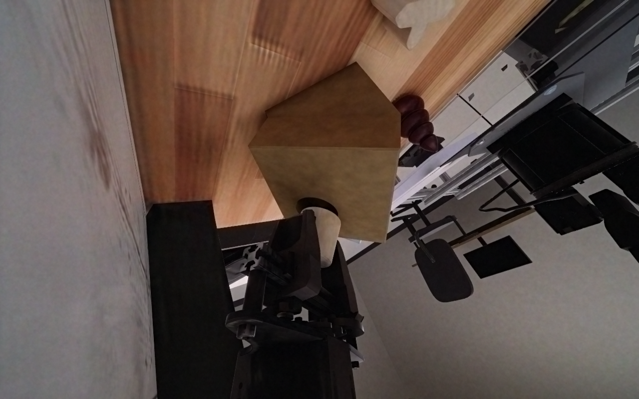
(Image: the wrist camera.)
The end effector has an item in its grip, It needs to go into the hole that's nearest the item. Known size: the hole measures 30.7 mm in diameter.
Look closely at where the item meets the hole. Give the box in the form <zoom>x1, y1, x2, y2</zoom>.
<zoom>260, 160, 370, 270</zoom>
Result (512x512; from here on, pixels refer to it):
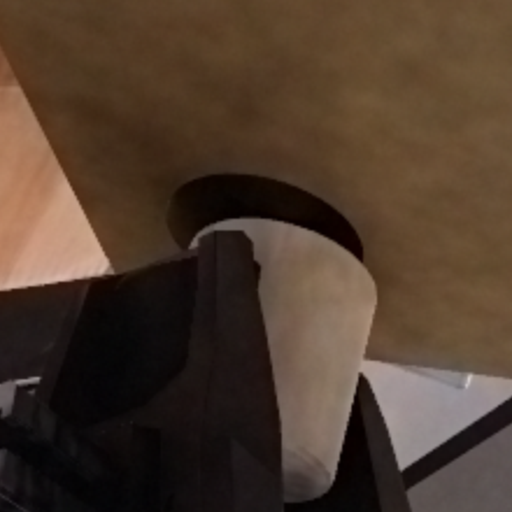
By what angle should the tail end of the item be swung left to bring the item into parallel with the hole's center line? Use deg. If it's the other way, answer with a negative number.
-1
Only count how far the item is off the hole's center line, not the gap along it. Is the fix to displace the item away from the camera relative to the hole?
No
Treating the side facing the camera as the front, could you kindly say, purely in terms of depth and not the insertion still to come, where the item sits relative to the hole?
Behind it
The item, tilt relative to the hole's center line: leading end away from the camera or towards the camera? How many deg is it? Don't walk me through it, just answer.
towards, 2 degrees
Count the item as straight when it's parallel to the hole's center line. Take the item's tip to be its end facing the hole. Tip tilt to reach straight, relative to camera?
2° away from the camera.
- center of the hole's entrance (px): [263, 239]
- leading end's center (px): [283, 272]
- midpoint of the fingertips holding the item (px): [246, 340]
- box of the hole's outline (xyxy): [165, 173, 362, 296]
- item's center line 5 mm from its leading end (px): [274, 300]
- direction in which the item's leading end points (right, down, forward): [0.26, -0.78, 0.57]
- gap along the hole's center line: 3.5 mm
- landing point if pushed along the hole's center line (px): [288, 253]
